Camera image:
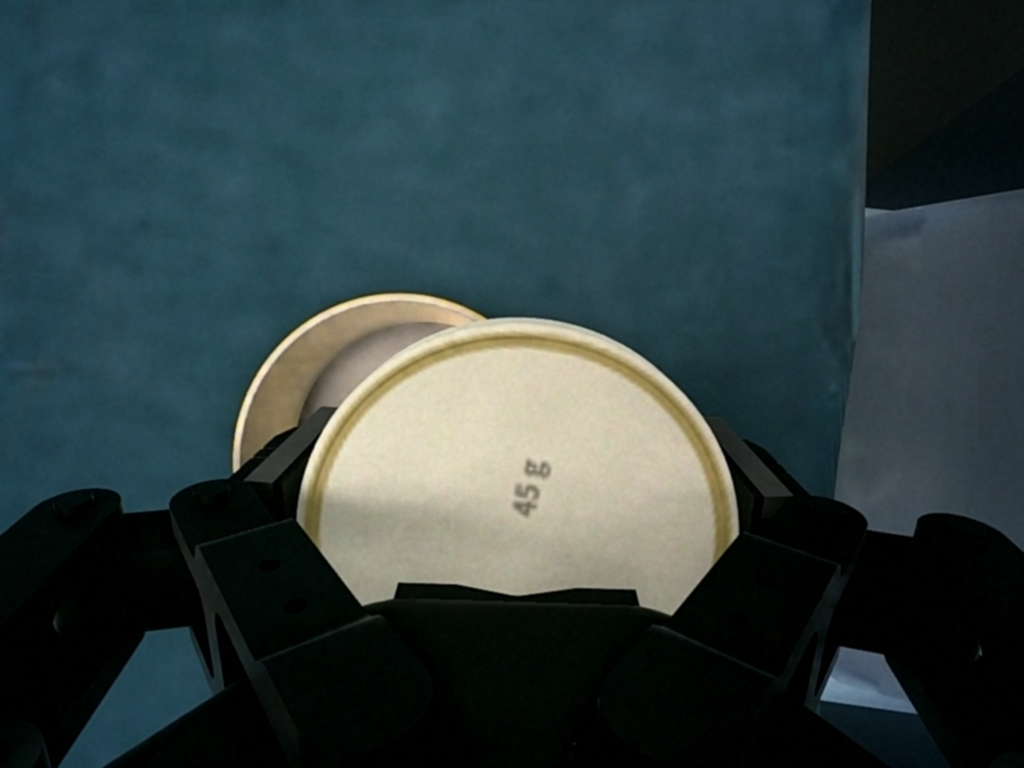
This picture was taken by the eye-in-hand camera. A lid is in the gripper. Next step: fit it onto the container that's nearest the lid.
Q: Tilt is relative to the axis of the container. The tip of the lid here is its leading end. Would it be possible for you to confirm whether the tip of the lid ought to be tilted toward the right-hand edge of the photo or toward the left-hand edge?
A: It ought to be tilted toward the right-hand edge.
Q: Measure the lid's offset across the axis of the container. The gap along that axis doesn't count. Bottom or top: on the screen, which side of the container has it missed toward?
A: bottom
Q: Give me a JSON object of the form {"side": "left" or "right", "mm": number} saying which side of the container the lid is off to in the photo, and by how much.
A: {"side": "right", "mm": 27}
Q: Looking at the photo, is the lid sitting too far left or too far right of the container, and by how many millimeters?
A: Too far right, 27 mm
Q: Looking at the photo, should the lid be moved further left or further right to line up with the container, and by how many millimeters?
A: Further left, 27 mm
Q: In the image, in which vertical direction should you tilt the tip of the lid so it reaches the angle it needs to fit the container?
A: Down
